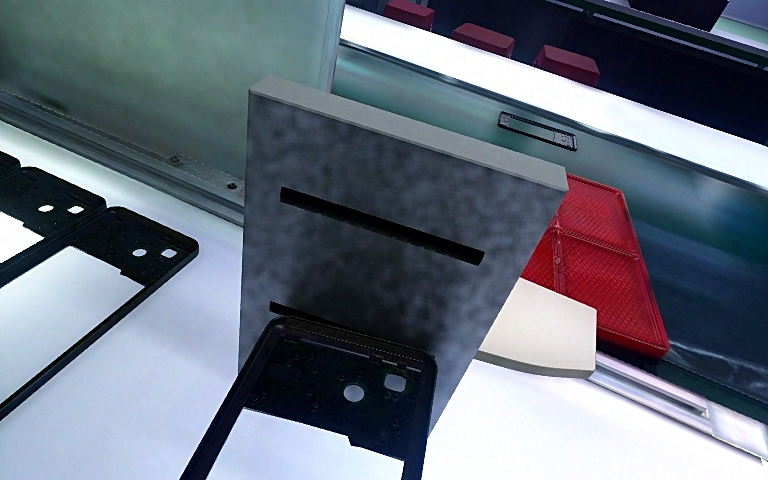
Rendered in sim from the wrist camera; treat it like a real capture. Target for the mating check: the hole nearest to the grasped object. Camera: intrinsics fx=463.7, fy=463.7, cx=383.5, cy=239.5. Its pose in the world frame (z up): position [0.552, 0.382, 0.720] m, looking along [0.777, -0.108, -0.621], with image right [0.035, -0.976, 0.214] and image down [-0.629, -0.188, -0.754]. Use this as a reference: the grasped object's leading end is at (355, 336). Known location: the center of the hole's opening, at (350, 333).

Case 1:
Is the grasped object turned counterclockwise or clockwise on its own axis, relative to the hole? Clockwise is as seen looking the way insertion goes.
Counterclockwise
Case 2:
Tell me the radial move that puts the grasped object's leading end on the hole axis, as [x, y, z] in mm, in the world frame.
[0.5, 2.4, 0.2]
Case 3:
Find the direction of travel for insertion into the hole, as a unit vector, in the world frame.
[0.98, -0.19, 0.00]
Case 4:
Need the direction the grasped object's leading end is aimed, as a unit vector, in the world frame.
[0.98, -0.18, 0.00]
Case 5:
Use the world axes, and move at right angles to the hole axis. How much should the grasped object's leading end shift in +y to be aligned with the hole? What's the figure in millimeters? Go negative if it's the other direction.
2
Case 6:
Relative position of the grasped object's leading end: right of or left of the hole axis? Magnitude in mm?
Right, 2 mm
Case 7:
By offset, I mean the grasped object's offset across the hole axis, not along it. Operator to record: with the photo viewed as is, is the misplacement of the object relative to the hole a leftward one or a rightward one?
Rightward
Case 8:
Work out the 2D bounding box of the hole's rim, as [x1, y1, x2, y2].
[269, 300, 435, 365]
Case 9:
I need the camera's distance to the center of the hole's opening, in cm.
22.3 cm
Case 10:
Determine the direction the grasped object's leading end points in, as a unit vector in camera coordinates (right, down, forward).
[0.21, -0.58, 0.78]
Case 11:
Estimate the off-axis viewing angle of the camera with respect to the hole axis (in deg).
51 degrees
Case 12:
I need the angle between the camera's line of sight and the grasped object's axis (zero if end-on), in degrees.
51 degrees
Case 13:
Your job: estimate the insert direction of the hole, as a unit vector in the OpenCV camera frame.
[0.22, -0.58, 0.78]
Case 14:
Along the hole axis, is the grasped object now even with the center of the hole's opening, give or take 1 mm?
Yes
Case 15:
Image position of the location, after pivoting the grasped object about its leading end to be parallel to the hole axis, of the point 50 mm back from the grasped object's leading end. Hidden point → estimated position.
(320, 432)
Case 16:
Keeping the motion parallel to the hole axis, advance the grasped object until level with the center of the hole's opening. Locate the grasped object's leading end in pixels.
(355, 335)
